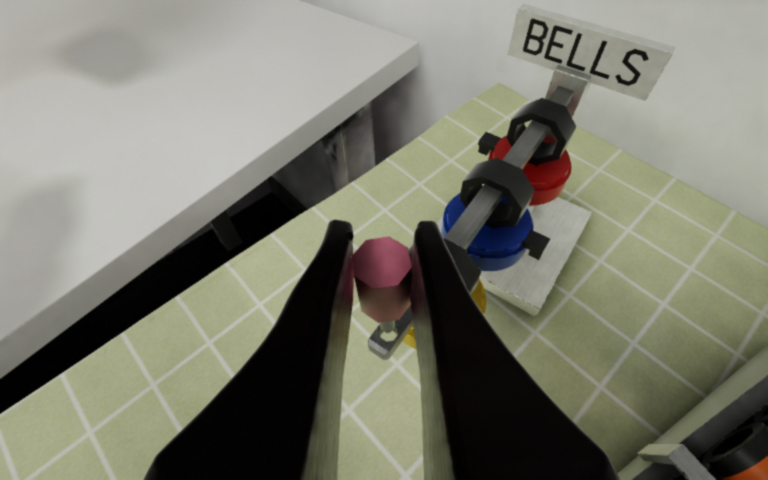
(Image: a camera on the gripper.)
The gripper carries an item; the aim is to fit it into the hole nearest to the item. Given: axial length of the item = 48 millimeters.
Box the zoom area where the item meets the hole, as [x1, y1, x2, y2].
[330, 270, 430, 370]
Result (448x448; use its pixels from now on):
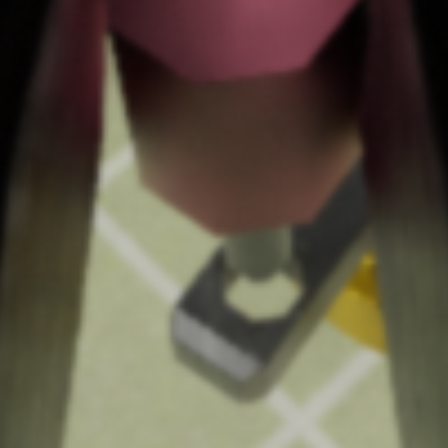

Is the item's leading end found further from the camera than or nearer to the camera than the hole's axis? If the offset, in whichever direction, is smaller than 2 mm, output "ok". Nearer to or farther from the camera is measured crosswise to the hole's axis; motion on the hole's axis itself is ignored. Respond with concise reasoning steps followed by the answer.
Bottom at [259, 271], hole at [262, 276]
Gap along the axis ≈ 2.4 mm
Pushed straight in, it lands at [259, 283]
Its miss has a component of 6.7 px nearer to the camera
Scale that way ≈ 11.89 px/mm
Offset = 6.7 / 11.89 = 0.6 mm
Answer: ok

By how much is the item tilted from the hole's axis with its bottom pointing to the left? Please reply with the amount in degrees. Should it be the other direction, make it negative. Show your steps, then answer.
Bottom at [259, 271]
30 mm back along its center line: [243, 101]
If it were straight, that would be at [250, 92]
The difference has a component of 6.8 px to the left
At about 15.29 px/mm, that's 6.8 / 15.29 = 0.4 mm
Its top leans asin(0.4 / 30) = 1° that way, so its bottom points to the right
Answer: -1

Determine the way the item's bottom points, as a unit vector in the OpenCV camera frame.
[0.04, 0.55, 0.83]

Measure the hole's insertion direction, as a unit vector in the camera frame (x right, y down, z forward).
[0.03, 0.57, 0.82]

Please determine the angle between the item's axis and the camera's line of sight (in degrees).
21°
